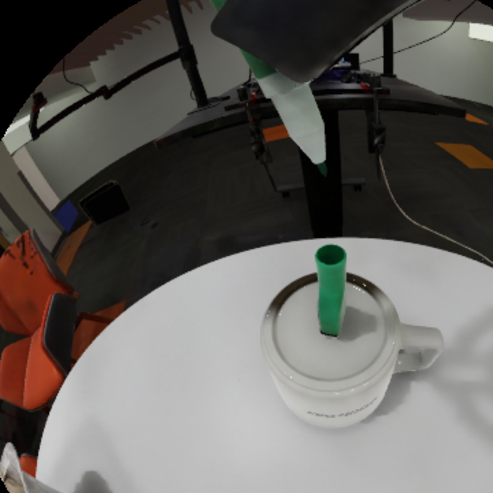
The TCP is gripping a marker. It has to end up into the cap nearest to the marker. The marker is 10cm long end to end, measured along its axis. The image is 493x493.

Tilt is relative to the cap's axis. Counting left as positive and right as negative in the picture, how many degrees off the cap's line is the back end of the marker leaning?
14°
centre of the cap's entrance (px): [330, 254]
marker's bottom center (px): [326, 177]
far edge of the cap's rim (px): [330, 244]
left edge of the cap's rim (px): [316, 255]
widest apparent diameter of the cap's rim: 27 px
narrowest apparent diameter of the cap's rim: 20 px
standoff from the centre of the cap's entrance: 29.7 mm
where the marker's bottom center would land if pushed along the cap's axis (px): [331, 254]
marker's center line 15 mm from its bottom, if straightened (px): [321, 123]
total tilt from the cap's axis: 14 degrees
